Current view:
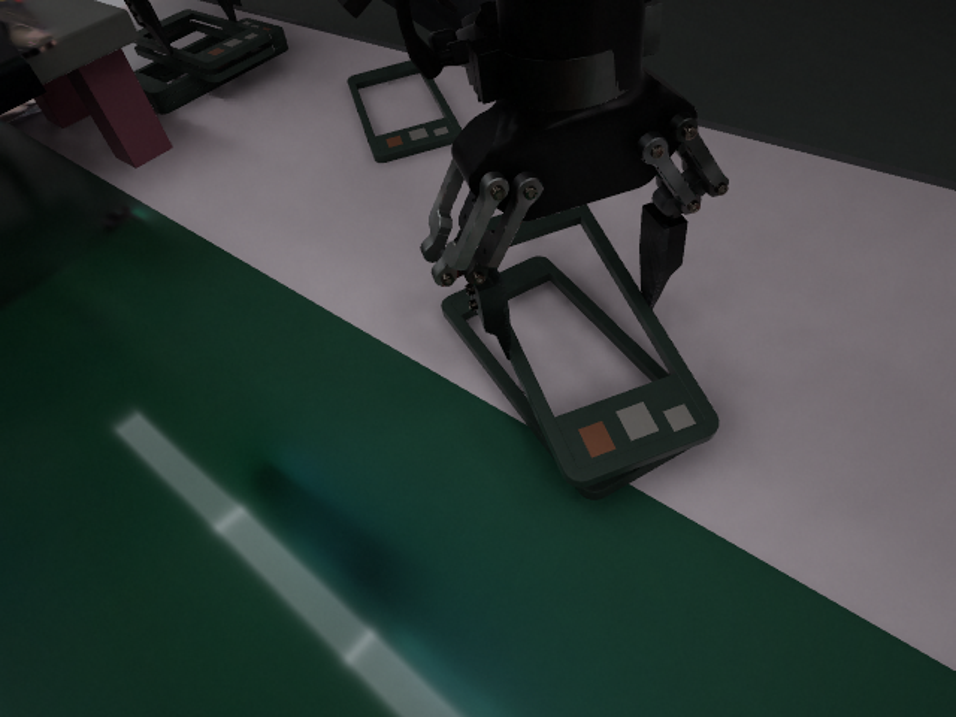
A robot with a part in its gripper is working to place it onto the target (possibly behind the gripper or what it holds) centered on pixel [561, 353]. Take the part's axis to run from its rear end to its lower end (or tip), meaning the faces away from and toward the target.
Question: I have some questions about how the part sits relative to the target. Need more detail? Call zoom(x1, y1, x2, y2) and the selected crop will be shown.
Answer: zoom(220, 110, 810, 700)
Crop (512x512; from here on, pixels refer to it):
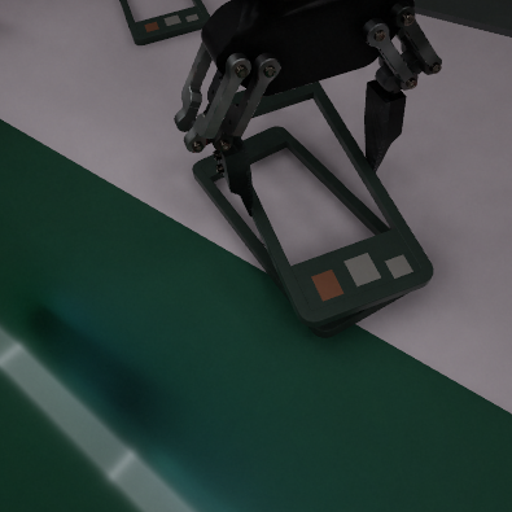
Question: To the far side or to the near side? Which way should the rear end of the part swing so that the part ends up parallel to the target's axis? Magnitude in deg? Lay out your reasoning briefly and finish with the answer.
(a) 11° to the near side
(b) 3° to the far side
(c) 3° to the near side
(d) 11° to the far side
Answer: If it were straight, the part would be seen about 45° from end-on
It's seen about 34° from end-on
Its rear end leans 45 - 34 = 11° to the near side, so its lower end points to the far side
So: d
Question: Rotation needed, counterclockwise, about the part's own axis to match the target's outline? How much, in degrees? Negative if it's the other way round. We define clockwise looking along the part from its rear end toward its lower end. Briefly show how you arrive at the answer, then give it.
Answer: Across its lower end, its midline runs from (247, 207) to (366, 166)
Matched to the target, that would run from (252, 215) to (360, 158)
So it's rolled about 10° clockwise
So: 10
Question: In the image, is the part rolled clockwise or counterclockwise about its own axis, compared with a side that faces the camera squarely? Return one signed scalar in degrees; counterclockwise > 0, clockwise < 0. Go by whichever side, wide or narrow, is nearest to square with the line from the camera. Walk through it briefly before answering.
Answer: Across its lower end, its midline runs from (247, 207) to (366, 166)
Square to the camera, that would run from (243, 181) to (373, 191)
So it's rolled about 28° counterclockwise
So: 28
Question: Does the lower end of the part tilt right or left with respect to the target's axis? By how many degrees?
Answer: Left, 4°
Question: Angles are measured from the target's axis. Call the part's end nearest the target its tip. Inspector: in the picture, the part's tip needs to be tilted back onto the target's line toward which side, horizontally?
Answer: Right
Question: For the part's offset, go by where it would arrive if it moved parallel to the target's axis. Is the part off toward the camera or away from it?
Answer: toward
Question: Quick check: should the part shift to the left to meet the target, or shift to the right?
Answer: It should shift to the left.
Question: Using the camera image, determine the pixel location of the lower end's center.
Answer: (307, 186)
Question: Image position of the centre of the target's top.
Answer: (297, 211)
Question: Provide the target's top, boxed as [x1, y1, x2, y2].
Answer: [187, 121, 436, 336]
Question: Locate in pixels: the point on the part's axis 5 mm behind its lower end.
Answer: (307, 181)
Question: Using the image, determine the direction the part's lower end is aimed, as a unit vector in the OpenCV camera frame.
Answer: [0.08, 0.52, 0.85]
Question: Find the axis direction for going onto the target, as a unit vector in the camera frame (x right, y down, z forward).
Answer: [0.14, 0.67, 0.73]
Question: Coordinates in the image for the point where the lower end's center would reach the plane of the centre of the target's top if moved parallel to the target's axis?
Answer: (308, 214)
